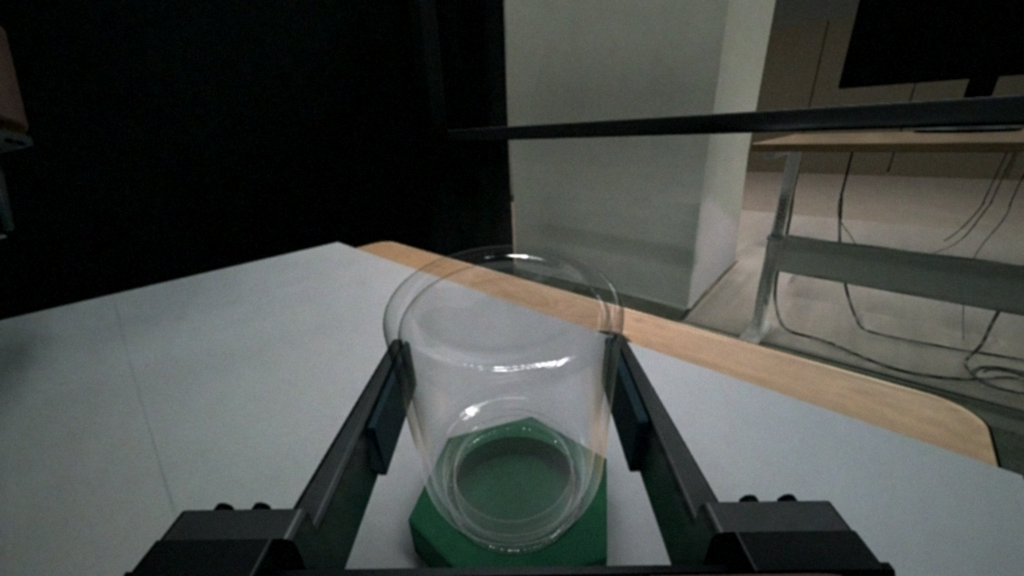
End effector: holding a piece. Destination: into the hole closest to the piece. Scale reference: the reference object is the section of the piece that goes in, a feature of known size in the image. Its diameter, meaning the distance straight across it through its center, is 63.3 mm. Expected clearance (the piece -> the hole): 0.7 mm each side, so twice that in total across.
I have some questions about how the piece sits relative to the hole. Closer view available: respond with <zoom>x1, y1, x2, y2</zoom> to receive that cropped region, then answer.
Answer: <zoom>220, 126, 670, 576</zoom>
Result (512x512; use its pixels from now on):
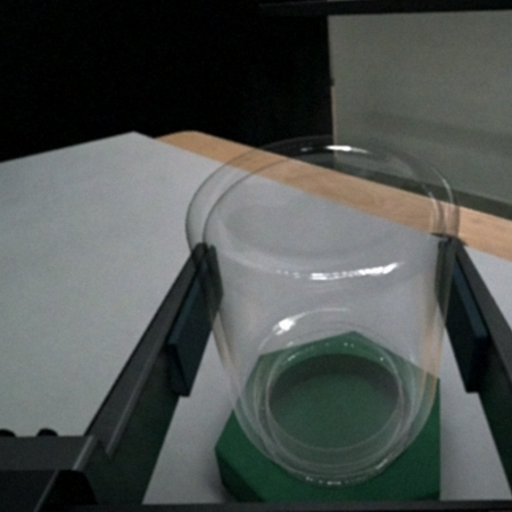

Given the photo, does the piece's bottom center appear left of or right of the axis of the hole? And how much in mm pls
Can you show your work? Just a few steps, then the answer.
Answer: Bottom at [335, 404], hole at [334, 409]
Gap along the axis ≈ 8.9 mm
Pushed straight in, it lands at [335, 420]
Its miss has a component of 0.5 px right
Scale that way ≈ 2.42 px/mm
Offset = 0.5 / 2.42 = 0.2 mm
So: right, 0.2 mm

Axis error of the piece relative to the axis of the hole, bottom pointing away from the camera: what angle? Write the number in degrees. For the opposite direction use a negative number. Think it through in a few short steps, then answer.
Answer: If it were straight, the piece would be seen about 41° from end-on
It's seen about 32° from end-on
Its upper end leans 41 - 32 = 9° toward the camera, so its bottom points away from the camera
So: 9

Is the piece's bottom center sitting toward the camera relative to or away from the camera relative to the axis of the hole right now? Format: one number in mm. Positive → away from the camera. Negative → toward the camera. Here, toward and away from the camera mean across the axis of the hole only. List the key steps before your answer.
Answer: Bottom at [335, 404], hole at [334, 409]
Gap along the axis ≈ 8.9 mm
Pushed straight in, it lands at [335, 420]
Its miss has a component of 10.2 px toward the camera
Scale that way ≈ 2.09 px/mm
Offset = 10.2 / 2.09 = 4.9 mm
So: -4.9

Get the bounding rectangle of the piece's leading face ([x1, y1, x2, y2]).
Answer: [258, 341, 411, 488]

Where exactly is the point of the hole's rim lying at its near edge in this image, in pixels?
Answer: [339, 488]

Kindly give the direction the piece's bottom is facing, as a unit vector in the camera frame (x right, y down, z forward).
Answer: [0.04, 0.85, 0.53]

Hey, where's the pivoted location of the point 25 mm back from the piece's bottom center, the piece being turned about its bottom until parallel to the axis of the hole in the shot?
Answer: [332, 355]
